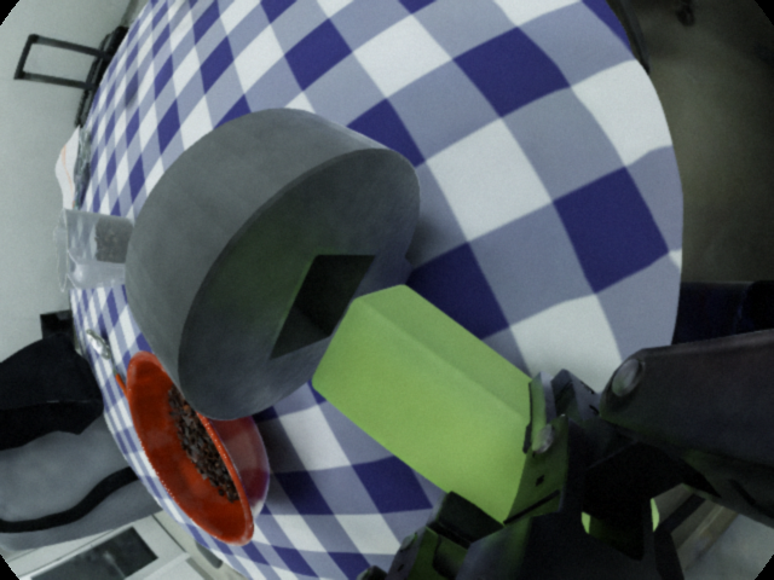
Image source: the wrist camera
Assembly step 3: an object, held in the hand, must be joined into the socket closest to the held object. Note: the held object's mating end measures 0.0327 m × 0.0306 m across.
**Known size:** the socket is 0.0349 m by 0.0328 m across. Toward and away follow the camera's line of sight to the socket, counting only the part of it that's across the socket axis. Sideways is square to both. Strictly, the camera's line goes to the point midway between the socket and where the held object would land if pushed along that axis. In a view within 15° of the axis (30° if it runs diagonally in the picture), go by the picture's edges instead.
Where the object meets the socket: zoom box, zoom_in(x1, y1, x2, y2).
zoom_in(220, 140, 570, 490)
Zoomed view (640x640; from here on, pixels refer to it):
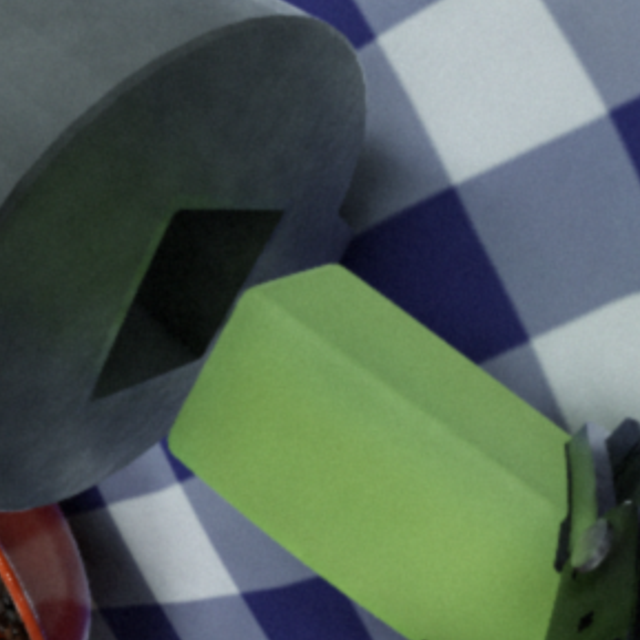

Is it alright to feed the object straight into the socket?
No. Shift the object 5.4 mm nearer to the camera. Then push it straight in.

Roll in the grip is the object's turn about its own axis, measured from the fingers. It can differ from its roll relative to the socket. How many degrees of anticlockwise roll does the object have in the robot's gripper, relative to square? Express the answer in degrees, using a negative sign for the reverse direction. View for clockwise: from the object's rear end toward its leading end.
1

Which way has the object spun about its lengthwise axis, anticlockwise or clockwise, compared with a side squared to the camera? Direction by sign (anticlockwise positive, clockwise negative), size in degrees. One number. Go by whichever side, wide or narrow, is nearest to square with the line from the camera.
30
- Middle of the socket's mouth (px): (191, 300)
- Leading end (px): (247, 343)
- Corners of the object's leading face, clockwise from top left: (243, 282), (327, 256), (249, 384), (158, 440)
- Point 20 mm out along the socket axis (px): (286, 378)
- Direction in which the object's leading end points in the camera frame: [-0.78, -0.57, 0.26]
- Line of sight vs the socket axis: 67°
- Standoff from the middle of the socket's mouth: 10.3 mm
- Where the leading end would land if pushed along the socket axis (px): (202, 306)
